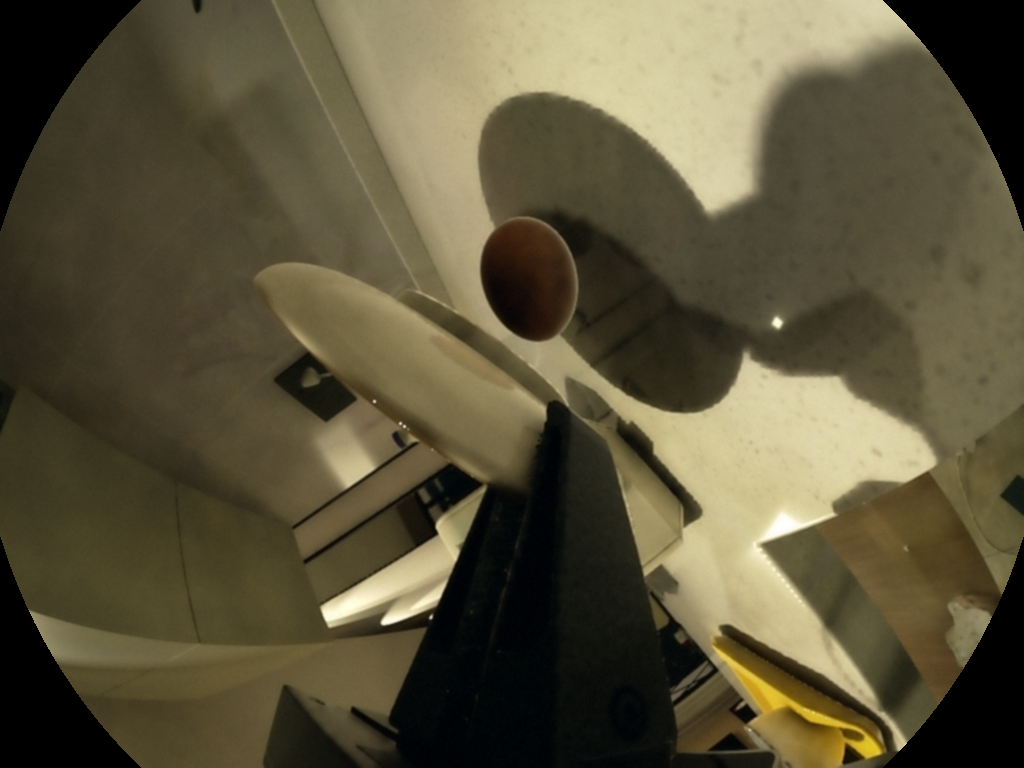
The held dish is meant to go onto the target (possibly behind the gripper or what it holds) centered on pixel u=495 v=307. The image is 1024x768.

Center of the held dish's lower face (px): [486, 353]
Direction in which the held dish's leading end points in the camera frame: [0.58, -0.81, 0.12]
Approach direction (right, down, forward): [0.82, -0.56, 0.14]
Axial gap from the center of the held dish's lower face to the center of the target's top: 0.015 m
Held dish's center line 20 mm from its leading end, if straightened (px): [447, 380]
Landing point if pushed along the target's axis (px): [514, 335]
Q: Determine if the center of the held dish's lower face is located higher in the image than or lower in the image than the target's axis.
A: Lower
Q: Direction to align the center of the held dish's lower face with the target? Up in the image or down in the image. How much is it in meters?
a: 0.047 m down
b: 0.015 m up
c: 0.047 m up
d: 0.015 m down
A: b
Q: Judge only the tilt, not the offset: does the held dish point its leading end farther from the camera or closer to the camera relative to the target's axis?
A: Farther
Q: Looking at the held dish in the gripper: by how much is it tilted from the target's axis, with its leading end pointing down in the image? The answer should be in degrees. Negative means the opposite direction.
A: -20
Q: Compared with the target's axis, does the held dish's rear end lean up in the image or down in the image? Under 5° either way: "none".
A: Down
